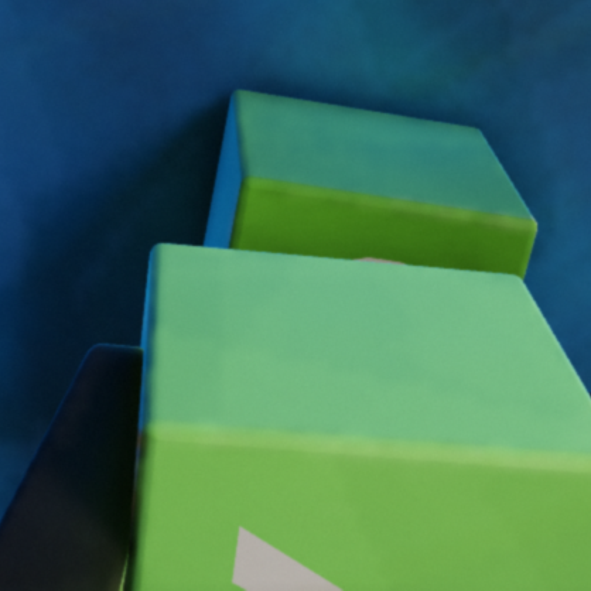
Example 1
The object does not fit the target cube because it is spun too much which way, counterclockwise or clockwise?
counterclockwise
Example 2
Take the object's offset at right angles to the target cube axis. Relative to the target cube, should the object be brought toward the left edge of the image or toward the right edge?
It should be brought toward the right edge.
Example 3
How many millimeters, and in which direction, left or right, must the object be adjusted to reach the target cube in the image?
5.8 mm, right
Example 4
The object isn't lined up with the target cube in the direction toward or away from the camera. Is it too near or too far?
Too near
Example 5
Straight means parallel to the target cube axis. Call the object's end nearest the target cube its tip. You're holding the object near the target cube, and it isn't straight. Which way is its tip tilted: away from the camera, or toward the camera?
away
